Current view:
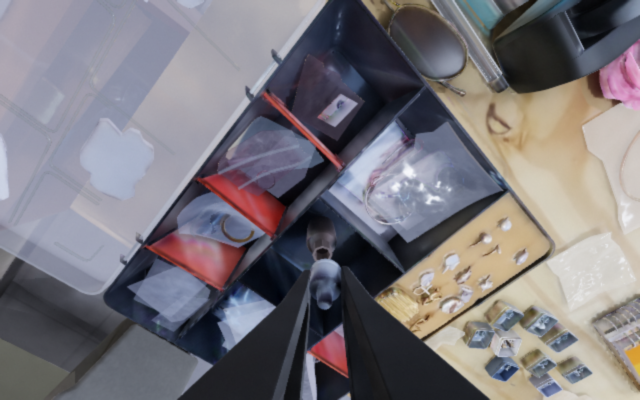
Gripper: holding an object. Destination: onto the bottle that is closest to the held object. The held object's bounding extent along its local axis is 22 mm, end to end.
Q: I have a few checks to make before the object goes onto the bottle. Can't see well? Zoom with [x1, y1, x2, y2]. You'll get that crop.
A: [260, 190, 380, 310]
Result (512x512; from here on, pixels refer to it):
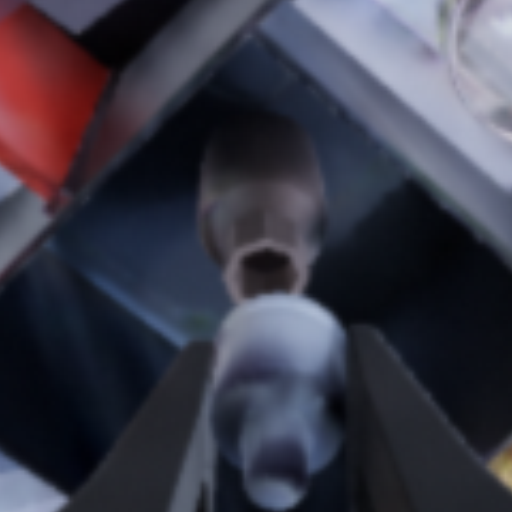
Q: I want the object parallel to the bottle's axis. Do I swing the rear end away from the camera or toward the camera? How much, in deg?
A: Away, 1°
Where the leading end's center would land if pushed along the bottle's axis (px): (276, 253)
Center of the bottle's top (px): (265, 276)
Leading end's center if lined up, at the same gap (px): (269, 377)
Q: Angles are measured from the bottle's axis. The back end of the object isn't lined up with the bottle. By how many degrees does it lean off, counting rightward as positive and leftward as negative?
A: -4°
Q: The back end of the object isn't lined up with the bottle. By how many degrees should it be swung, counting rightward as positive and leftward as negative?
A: +4°
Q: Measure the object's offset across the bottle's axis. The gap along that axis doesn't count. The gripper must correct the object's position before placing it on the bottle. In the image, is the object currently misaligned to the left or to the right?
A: To the right
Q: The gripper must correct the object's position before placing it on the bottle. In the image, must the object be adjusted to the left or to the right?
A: To the left
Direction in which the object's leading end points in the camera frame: [0.05, -0.31, 0.95]
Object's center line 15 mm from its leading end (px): (278, 440)
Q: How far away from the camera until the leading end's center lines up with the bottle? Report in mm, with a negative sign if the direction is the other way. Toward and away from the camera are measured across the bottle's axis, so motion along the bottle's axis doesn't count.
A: 3.8
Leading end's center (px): (282, 351)
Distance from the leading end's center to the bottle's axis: 4.2 mm
